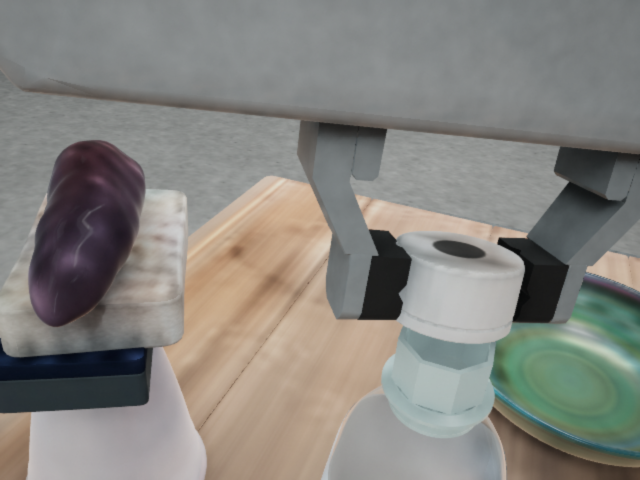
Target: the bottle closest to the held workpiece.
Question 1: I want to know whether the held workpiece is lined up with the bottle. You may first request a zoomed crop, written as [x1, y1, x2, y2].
[320, 220, 510, 410]
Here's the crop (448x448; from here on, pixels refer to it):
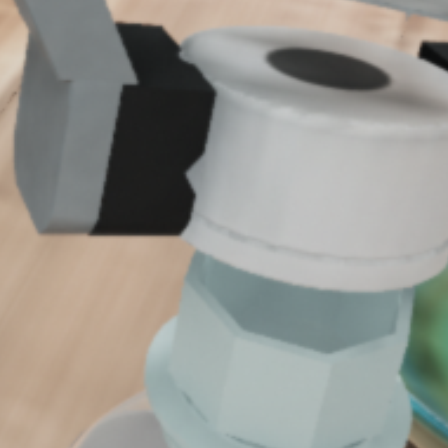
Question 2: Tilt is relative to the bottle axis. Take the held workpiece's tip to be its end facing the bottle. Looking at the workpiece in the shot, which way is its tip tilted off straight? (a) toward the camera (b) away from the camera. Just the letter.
a
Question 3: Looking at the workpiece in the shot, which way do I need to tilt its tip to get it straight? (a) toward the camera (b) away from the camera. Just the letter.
b
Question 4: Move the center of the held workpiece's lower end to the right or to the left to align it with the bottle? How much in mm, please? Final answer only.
Right, 1.9 mm
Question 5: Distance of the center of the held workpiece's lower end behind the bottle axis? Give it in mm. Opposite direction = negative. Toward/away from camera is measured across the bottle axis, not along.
-2.6
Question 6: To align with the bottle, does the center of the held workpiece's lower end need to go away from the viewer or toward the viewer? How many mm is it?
Away, 2.6 mm
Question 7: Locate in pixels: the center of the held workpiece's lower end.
[296, 221]
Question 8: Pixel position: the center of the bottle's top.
[301, 281]
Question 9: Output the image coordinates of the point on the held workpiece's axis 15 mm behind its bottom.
[323, 90]
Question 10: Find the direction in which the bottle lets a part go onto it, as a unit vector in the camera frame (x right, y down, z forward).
[-0.07, 0.87, 0.49]
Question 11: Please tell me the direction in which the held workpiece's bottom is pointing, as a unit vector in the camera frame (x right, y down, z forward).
[-0.12, 0.95, 0.30]
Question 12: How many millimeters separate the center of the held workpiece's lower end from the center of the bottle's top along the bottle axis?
9.6 mm
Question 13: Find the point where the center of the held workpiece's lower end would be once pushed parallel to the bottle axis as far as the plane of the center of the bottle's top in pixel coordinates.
[280, 291]
